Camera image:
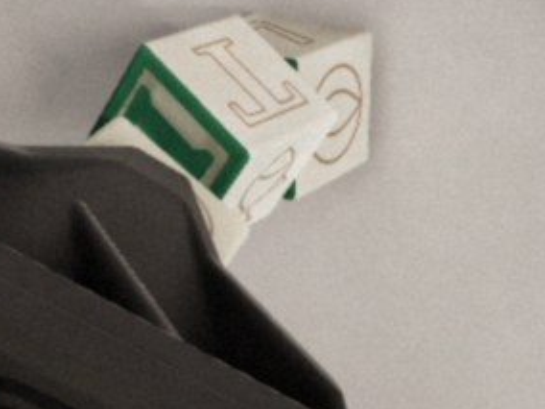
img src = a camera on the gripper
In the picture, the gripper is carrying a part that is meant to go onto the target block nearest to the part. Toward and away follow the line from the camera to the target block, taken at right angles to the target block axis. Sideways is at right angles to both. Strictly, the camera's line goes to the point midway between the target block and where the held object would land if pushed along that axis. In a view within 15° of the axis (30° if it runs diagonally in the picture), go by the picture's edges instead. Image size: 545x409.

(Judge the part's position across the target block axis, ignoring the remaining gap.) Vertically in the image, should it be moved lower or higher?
Higher

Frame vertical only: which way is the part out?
Toward the bottom

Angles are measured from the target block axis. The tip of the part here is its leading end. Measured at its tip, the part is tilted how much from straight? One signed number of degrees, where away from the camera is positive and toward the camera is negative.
+19.8°

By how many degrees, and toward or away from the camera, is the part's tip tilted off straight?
19.8 degrees, away from the camera.

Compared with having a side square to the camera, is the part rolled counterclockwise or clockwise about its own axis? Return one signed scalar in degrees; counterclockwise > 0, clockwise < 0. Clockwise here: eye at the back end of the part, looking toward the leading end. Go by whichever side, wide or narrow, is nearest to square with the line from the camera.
2.4

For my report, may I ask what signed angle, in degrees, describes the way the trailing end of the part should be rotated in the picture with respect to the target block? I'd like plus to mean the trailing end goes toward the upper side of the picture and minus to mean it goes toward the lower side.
+9.2°

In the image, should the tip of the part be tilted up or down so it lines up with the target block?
down

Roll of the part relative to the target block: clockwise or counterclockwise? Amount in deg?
3.1° clockwise

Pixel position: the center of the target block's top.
(158, 155)

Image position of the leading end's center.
(136, 228)

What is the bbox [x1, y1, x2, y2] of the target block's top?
[75, 40, 252, 266]

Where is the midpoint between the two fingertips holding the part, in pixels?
(93, 237)

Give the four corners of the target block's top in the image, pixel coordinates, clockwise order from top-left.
(140, 40), (252, 156), (176, 266), (75, 153)

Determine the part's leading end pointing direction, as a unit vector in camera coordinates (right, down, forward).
[0.28, -0.19, 0.94]

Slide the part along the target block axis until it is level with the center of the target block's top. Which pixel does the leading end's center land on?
(182, 206)
